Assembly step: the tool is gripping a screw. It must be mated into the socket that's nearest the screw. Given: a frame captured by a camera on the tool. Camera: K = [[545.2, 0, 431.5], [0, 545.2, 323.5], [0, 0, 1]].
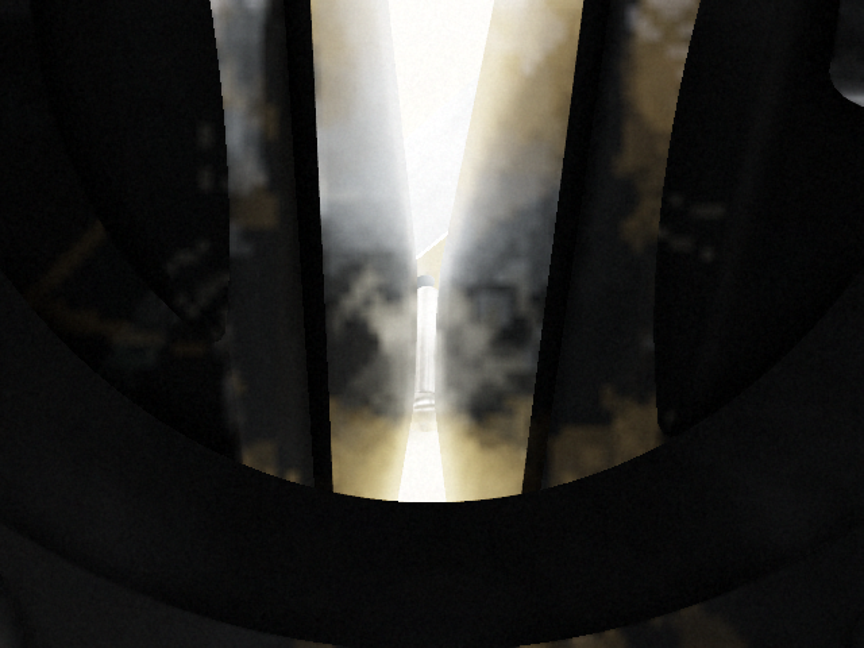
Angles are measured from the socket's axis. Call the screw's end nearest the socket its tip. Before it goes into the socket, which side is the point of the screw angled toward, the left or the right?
It's angled toward the right.

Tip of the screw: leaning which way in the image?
Right

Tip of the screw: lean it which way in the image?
Left

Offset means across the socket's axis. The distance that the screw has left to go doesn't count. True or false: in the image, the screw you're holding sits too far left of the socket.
False
